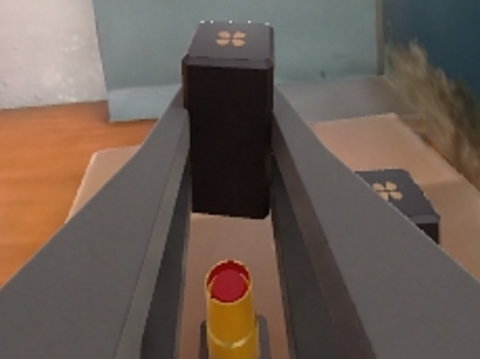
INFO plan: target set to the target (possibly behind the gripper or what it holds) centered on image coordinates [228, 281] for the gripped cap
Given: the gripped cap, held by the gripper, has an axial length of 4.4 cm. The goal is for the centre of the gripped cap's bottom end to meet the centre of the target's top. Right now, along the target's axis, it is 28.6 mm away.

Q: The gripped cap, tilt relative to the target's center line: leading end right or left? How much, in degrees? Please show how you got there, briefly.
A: Leading end at (231, 181)
30 mm back along its center line: (231, 88)
If it were straight, that would be at (223, 77)
The difference has a component of 6.6 px right
At about 3.87 px/mm, that's 6.6 / 3.87 = 1.7 mm
Its tail end leans asin(1.7 / 30) = 3° that way, so its leading end points left
So: Left, 3 degrees
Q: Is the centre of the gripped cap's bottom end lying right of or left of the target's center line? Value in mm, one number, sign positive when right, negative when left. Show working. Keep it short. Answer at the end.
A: Leading end at (231, 181), target at (228, 281)
Gap along the axis ≈ 28.6 mm
Pushed straight on, it lands at (239, 274)
Its miss has a component of 11.2 px right
Scale that way ≈ 3.55 px/mm
Offset = 11.2 / 3.55 = 3.2 mm
So: 3.2
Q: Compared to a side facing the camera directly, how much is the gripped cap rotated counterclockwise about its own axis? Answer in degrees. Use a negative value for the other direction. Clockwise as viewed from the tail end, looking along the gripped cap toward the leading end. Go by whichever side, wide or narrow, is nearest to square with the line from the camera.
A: -6
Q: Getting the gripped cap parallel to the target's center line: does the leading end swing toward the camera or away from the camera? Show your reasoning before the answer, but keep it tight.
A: If it were straight, the gripped cap would be seen about 53° from end-on
It's seen about 43° from end-on
Its tail end leans 53 - 43 = 10° toward the camera, so its leading end points away from the camera
So: Toward
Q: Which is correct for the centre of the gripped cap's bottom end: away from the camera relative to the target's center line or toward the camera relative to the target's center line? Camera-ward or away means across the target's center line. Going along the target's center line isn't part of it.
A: Away
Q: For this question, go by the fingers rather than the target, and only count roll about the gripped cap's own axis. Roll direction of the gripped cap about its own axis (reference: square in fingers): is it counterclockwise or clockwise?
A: Clockwise
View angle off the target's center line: 43 degrees
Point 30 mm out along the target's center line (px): (220, 182)
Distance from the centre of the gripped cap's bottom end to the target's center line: 3.6 mm
